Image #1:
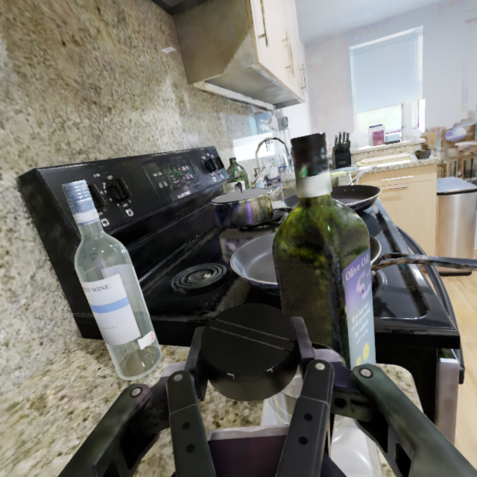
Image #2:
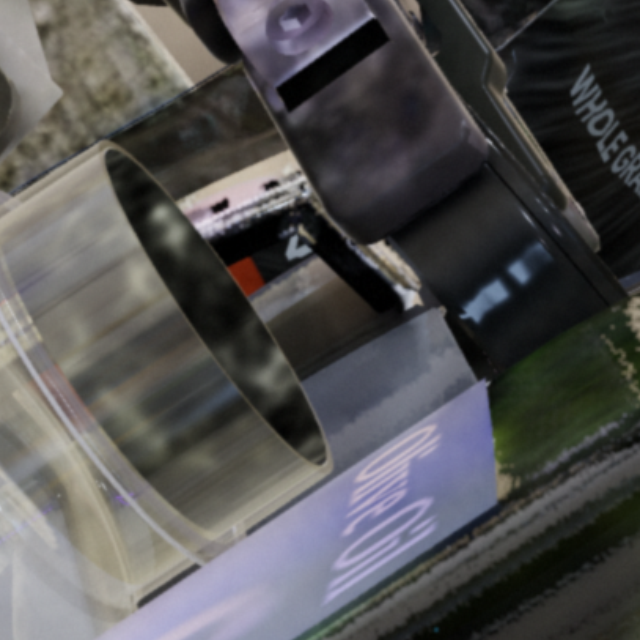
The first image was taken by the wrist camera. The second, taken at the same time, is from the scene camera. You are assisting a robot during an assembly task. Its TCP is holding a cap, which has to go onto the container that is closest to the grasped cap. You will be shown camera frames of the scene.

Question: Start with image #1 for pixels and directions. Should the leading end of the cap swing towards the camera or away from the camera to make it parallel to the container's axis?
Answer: towards
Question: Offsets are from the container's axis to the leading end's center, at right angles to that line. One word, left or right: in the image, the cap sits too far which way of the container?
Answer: left
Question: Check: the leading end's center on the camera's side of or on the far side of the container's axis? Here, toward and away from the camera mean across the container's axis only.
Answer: camera's side
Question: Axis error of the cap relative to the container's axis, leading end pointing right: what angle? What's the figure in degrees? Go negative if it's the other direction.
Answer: -3
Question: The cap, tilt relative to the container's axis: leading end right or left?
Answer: left
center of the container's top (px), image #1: (306, 367)
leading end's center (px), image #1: (251, 358)
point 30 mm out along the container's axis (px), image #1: (300, 329)
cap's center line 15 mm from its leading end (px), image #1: (248, 339)
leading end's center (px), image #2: (435, 288)
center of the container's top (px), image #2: (219, 306)
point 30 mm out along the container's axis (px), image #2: (415, 176)
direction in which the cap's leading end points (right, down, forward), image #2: [-0.76, 0.65, -0.05]
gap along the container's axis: 22.1 mm
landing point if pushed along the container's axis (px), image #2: (307, 373)
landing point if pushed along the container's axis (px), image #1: (257, 386)
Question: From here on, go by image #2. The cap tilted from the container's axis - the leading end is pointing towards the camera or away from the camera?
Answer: towards
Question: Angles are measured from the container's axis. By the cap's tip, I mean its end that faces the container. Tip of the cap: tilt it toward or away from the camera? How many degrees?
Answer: Away, 2°
